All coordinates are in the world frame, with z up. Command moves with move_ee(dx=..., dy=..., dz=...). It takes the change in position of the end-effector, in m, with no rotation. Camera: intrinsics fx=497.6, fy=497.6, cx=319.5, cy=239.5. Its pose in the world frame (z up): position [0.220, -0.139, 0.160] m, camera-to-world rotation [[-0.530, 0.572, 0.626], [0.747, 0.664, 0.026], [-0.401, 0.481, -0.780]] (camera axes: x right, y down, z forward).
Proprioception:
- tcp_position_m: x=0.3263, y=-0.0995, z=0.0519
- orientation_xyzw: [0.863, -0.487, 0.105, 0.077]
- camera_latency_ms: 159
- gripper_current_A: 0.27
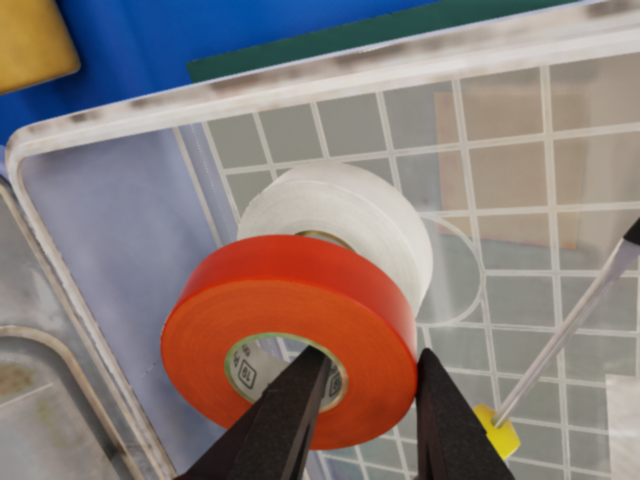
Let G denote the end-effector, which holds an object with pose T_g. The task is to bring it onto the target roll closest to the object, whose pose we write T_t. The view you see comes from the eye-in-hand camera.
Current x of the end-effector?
0.3263 m
